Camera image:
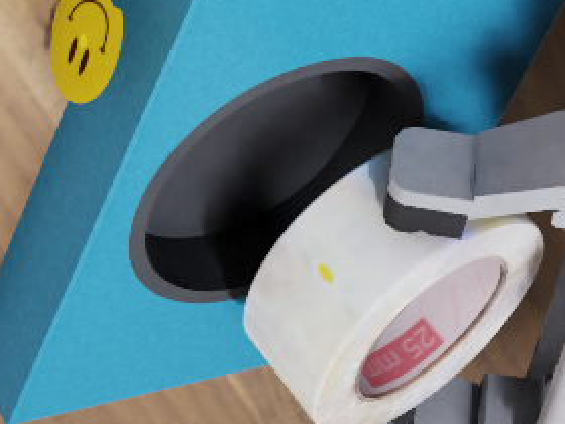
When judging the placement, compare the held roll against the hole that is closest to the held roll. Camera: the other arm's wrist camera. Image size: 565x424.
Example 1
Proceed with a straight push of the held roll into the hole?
Not yet. Swing the held roll's back end 5 degrees left and 5 degrees closer to the camera, pivoting on its leading end. Move the held roll 6 mm left and 23 mm closer to the camera. Then slide it straight in.
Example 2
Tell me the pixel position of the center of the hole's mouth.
(280, 184)
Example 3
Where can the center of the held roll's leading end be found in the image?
(356, 243)
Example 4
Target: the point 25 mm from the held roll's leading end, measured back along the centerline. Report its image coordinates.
(422, 319)
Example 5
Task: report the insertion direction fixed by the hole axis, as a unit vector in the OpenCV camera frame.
[-0.56, -0.60, 0.58]
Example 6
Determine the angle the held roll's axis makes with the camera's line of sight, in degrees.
66 degrees
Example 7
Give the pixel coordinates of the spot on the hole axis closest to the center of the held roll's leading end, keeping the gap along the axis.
(304, 219)
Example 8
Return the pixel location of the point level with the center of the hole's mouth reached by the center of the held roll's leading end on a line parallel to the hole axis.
(332, 209)
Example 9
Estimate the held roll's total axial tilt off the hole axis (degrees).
7 degrees
